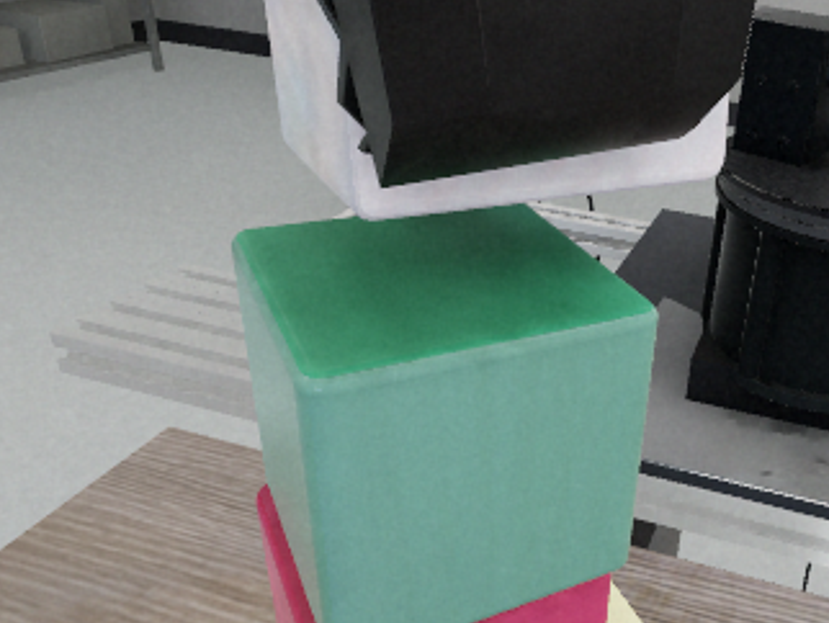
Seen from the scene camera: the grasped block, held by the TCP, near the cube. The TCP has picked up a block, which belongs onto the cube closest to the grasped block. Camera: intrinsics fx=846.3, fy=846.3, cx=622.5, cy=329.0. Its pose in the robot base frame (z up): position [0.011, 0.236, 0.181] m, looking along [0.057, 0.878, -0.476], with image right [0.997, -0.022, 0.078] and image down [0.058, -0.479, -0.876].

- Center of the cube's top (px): [436, 265]
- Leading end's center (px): [491, 164]
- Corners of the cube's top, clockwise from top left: [225, 226], [522, 192], [670, 309], [294, 385]
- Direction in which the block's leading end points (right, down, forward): [-0.02, 0.92, 0.39]
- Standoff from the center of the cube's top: 0.8 cm
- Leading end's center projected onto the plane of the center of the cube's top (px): [490, 245]
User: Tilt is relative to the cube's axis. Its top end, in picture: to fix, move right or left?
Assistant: right
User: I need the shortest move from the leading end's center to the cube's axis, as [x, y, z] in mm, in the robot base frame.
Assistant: [-4.2, -5.2, 0.0]
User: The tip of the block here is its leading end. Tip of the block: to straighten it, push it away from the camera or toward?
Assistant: Away
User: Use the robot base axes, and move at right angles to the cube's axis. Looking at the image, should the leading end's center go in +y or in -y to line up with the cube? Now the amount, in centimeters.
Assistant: -y, 0.5 cm
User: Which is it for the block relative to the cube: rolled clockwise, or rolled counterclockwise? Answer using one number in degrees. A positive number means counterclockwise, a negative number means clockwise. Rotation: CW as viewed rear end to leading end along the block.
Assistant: -1
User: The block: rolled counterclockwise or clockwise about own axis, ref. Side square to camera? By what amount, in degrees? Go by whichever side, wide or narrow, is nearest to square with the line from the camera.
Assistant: Counterclockwise, 21°
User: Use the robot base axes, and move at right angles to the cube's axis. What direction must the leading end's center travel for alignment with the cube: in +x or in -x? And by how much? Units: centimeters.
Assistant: -x, 0.4 cm
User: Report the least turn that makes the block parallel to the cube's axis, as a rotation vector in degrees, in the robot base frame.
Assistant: [6, 3, 0]
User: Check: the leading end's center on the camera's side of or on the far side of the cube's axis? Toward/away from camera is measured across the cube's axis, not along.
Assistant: Far side
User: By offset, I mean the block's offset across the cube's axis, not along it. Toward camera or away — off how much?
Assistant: 5 mm away from the camera.
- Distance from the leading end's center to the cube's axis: 0.7 cm
